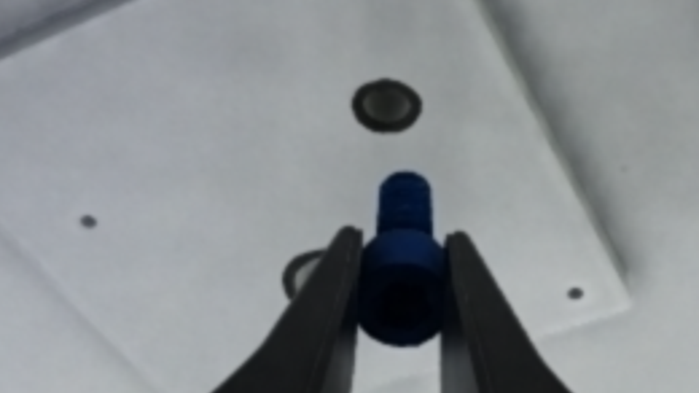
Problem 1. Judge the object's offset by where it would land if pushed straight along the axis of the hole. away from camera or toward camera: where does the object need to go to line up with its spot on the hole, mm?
away from camera, 3.3 mm

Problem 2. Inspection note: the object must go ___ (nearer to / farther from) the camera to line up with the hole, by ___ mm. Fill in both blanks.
Farther from, 3.3 mm

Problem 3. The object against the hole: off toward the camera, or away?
toward the camera

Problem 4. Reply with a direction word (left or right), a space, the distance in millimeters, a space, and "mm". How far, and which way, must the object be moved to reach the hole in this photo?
left 4.3 mm

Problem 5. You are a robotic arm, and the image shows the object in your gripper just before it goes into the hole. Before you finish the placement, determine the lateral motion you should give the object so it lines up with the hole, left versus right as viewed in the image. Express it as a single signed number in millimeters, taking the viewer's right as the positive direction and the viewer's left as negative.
-4.3 mm

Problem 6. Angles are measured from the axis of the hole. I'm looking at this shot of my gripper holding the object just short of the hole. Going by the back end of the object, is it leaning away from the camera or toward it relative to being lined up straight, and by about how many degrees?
Toward the camera, 12.7°

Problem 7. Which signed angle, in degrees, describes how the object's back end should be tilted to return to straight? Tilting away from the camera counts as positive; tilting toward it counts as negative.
+12.7°
